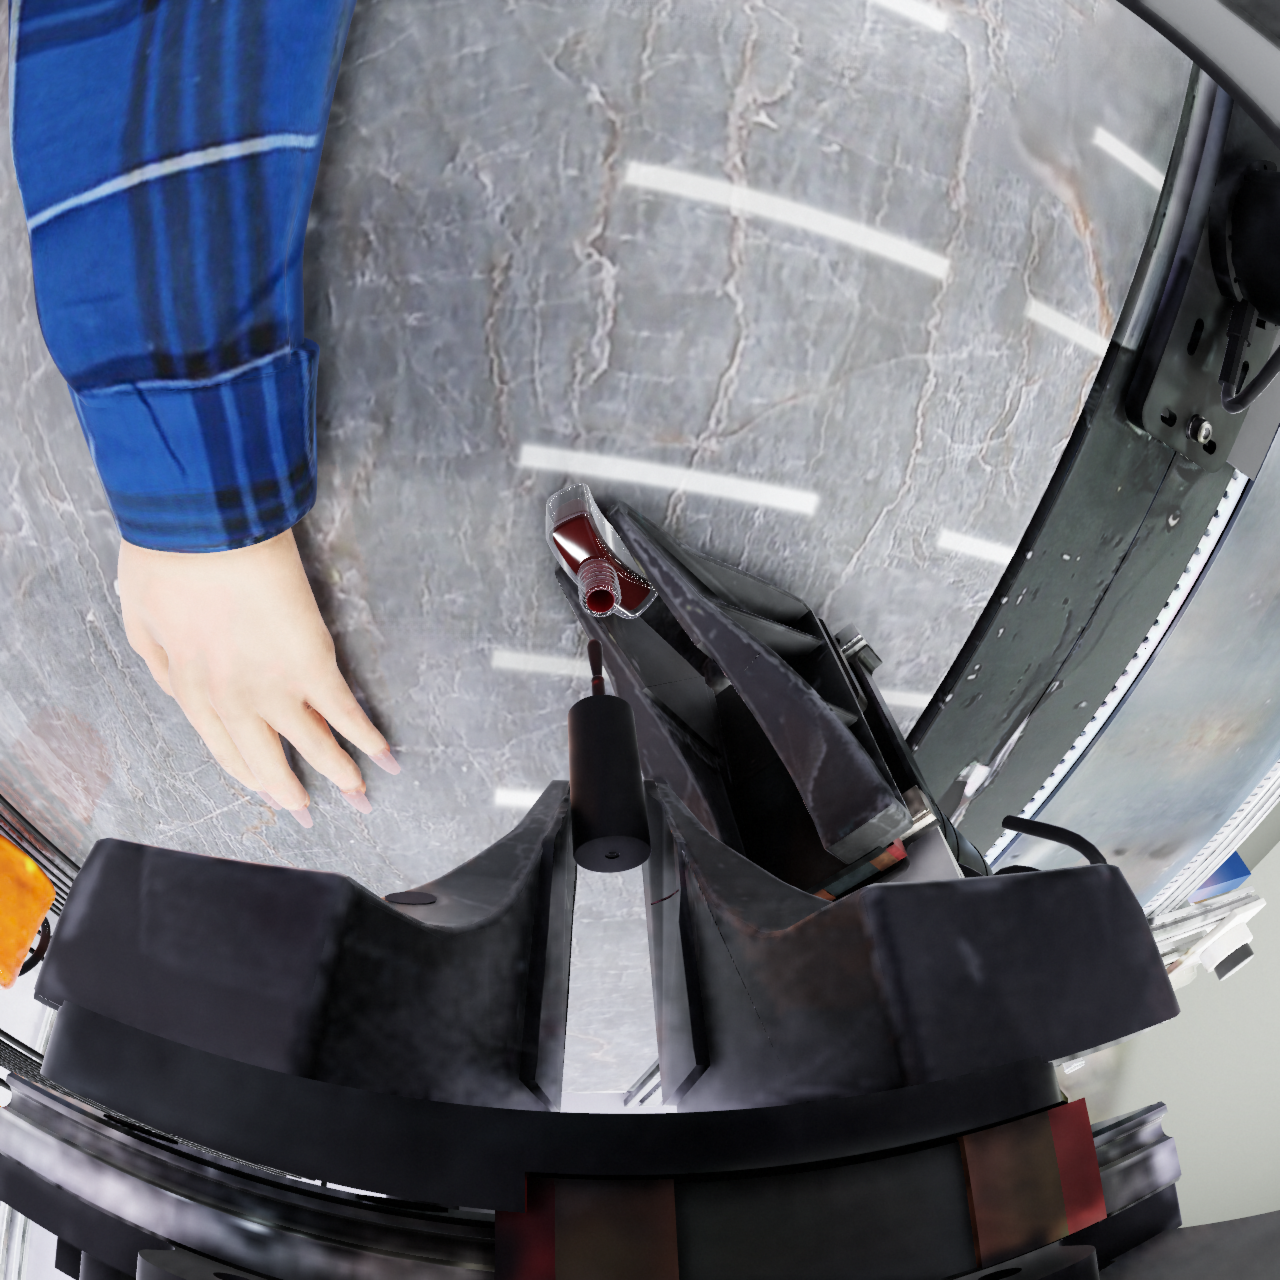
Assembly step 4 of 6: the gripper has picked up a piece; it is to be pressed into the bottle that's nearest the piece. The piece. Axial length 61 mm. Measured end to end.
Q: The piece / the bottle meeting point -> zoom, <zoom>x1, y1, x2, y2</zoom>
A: <zoom>490, 540, 680, 730</zoom>
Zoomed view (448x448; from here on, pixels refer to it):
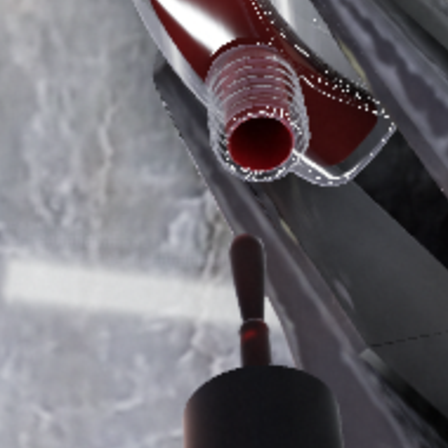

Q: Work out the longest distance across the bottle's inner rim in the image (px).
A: 62 px

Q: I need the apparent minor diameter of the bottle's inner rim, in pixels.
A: 52 px

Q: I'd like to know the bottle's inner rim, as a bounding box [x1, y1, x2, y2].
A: [229, 117, 291, 170]

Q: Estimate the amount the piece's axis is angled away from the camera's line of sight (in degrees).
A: 42 degrees

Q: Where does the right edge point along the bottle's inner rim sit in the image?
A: (291, 141)

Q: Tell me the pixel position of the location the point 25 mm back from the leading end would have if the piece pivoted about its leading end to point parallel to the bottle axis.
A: (255, 399)

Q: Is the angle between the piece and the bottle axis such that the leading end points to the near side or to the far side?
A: Near side

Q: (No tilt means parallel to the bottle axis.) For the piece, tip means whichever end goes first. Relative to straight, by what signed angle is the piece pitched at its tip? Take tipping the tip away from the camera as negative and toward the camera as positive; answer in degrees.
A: +6°

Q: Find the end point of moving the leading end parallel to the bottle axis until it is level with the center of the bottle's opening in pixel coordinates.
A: (239, 145)

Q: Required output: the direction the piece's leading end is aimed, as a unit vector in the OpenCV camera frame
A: [-0.10, -0.66, 0.74]

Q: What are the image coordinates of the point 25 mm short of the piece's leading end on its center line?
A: (259, 417)

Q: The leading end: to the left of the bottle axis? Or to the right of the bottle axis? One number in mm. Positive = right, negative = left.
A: -2.5

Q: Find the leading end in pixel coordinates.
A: (245, 243)

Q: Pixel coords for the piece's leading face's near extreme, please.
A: (244, 229)

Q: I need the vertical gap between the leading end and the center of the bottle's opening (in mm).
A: 19.5 mm

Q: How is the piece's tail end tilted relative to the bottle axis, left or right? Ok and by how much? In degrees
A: 0 degrees
